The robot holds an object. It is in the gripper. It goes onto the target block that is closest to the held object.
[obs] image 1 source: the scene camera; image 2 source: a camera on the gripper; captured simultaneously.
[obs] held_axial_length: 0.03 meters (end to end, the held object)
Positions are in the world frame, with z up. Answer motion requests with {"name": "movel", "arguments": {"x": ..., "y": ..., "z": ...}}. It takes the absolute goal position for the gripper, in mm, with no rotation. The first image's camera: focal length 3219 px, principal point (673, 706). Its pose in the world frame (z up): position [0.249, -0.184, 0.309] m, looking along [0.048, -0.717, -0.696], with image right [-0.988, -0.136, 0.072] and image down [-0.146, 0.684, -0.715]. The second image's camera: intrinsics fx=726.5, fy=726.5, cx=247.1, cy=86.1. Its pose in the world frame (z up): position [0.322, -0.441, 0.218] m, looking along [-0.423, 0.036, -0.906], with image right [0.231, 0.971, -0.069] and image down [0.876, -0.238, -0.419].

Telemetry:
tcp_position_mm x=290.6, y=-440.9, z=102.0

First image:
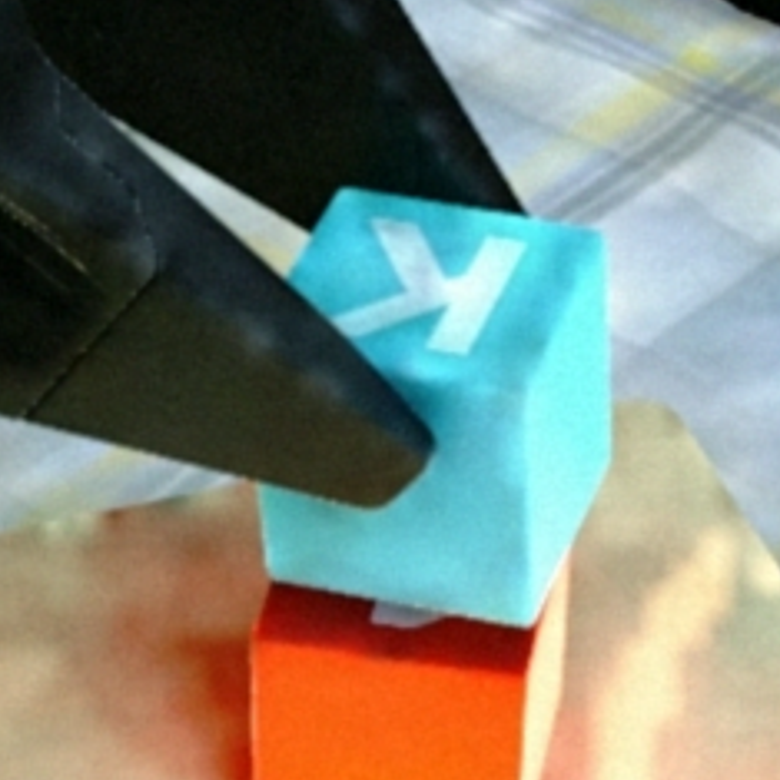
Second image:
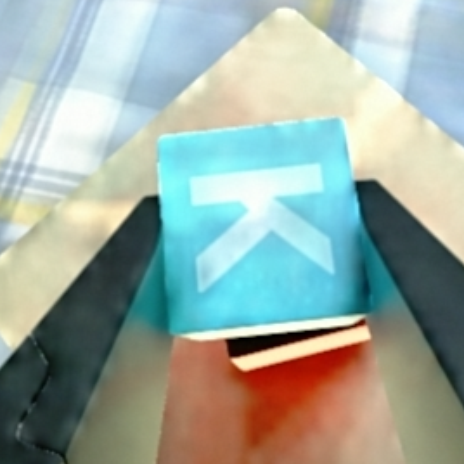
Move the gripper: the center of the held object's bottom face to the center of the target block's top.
{"name": "movel", "arguments": {"x": 292.8, "y": -437.5, "z": 98.0}}
